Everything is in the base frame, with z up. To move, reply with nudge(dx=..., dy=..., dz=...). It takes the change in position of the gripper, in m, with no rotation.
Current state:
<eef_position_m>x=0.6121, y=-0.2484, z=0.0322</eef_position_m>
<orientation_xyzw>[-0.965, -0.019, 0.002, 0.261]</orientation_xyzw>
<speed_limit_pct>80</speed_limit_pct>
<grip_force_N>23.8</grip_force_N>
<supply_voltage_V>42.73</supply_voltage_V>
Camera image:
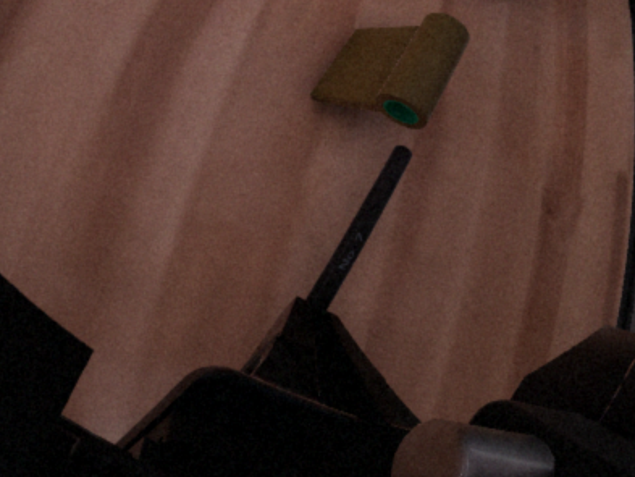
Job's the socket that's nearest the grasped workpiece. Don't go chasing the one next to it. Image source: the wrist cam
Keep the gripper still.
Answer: nudge(dx=0.0000, dy=0.0000, dz=0.0000)
